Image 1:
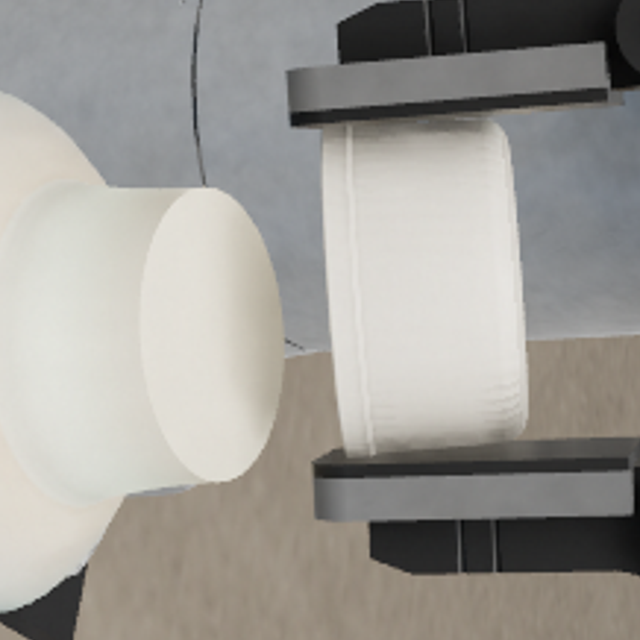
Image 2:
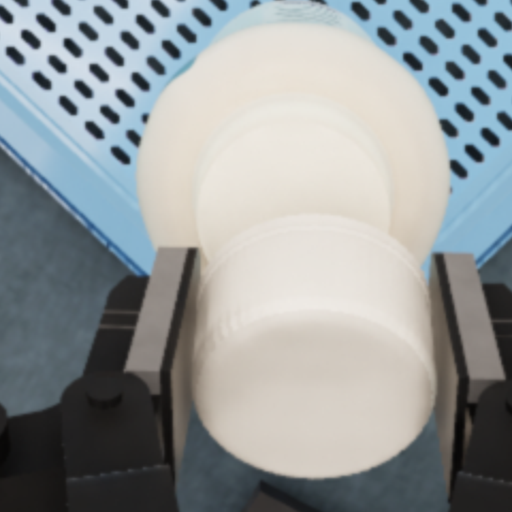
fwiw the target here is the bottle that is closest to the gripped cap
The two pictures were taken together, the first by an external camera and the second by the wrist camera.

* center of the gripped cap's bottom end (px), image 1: (335, 292)
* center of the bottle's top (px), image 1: (215, 334)
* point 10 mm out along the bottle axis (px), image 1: (291, 329)
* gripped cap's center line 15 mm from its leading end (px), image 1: (460, 283)
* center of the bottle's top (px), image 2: (293, 217)
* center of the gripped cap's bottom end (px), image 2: (313, 306)
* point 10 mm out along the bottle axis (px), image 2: (293, 231)
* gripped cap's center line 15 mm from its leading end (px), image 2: (313, 370)
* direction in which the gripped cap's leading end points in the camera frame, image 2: [0.02, -0.51, 0.86]
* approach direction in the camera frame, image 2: [0.01, -0.12, 0.99]
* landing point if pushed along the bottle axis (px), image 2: (312, 288)
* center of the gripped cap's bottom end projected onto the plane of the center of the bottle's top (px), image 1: (265, 296)
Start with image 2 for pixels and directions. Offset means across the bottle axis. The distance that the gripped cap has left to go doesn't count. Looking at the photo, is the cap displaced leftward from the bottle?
No
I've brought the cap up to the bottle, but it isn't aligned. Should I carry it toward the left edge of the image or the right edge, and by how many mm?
The left edge, 2.9 mm
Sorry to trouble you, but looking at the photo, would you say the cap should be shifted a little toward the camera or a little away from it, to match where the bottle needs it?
toward
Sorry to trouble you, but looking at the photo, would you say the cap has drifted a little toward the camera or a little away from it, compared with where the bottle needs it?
away
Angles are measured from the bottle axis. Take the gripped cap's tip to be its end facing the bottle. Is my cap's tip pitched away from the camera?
No.
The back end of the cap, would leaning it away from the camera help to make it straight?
No
